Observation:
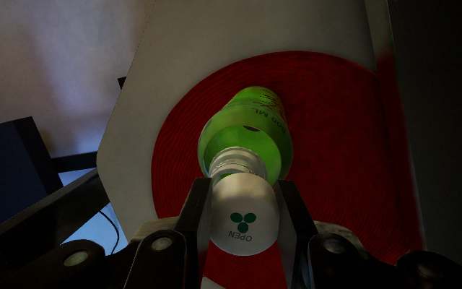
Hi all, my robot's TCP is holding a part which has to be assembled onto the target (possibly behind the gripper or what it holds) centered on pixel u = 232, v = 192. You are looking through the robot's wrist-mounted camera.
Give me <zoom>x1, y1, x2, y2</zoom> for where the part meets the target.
<zoom>180, 130, 310, 260</zoom>
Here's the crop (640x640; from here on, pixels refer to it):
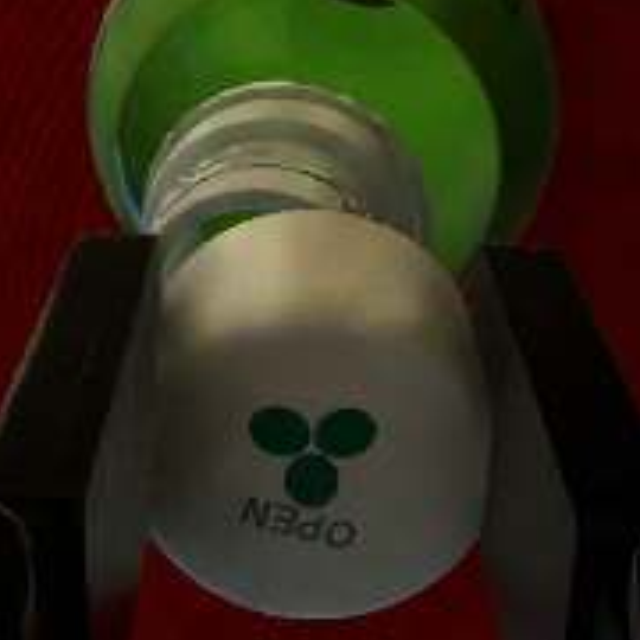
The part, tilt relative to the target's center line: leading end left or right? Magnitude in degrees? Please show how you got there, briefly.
Leading end at (311, 355)
10 mm back along its center line: (312, 418)
If it were straight, that would be at (298, 417)
The difference has a component of 13.2 px right
At about 12.03 px/mm, that's 13.2 / 12.03 = 1.1 mm
Its back end leans asin(1.1 / 10) = 6° that way, so its leading end points left
Final answer: Left, 6°
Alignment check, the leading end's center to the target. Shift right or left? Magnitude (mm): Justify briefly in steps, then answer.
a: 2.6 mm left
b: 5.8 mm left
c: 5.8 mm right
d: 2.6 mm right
Leading end at (311, 355), target at (259, 307)
Gap along the axis ≈ 7.5 mm
Pushed straight on, it lands at (319, 315)
Its miss has a component of 59.4 px right
Scale that way ≈ 10.33 px/mm
Offset = 59.4 / 10.33 = 5.8 mm
Final answer: b
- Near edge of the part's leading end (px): (348, 208)
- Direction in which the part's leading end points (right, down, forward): [0.04, -0.30, 0.95]
